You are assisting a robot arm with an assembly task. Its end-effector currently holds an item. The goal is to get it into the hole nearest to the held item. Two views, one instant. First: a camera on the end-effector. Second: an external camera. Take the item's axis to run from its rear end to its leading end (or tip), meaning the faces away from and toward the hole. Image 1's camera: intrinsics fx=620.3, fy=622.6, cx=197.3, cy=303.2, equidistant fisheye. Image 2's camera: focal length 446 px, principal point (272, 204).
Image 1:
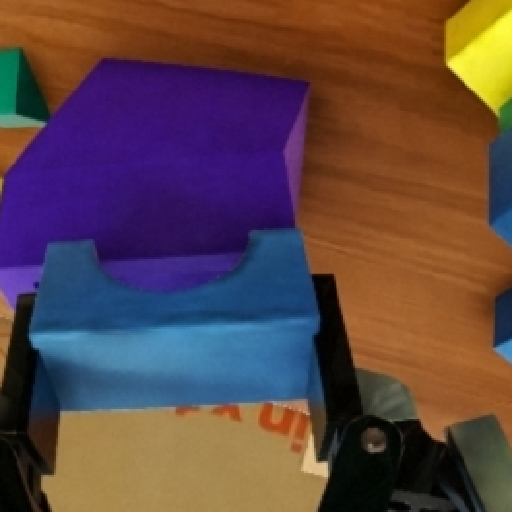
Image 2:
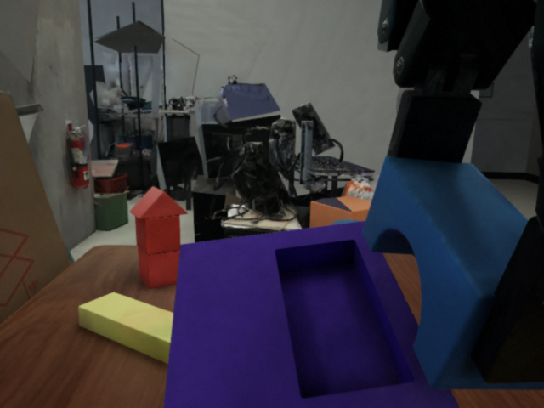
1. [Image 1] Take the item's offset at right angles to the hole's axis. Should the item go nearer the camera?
No
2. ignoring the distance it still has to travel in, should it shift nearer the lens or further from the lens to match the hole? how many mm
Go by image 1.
further from the lens, 28.9 mm
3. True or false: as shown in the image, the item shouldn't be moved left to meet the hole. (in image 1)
False
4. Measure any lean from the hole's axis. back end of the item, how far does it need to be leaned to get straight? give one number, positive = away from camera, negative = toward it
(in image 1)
+13°
